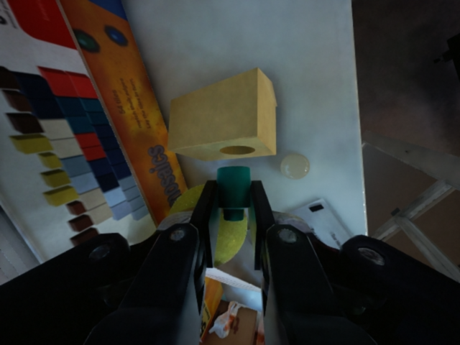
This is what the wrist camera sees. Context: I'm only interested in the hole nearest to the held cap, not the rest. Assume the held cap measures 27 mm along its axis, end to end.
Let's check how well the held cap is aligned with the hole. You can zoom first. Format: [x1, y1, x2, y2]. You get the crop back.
[170, 100, 310, 240]
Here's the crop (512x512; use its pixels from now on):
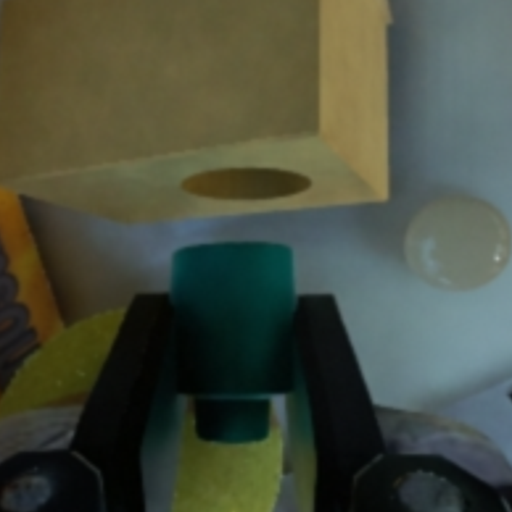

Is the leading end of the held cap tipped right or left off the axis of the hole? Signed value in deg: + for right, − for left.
-1

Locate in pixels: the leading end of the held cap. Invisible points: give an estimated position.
(231, 249)

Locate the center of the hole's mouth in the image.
(245, 185)

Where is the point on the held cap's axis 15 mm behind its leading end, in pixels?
(231, 351)

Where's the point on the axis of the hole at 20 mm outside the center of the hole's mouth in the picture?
(242, 315)

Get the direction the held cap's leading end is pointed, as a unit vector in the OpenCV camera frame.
[0.00, -0.99, 0.12]

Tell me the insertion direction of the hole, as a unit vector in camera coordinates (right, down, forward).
[0.02, -0.99, 0.12]

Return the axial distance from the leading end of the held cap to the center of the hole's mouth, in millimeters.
10

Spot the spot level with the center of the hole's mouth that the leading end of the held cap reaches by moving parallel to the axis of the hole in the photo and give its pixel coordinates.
(233, 182)

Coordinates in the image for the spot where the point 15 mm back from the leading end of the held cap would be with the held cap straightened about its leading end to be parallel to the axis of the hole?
(229, 351)
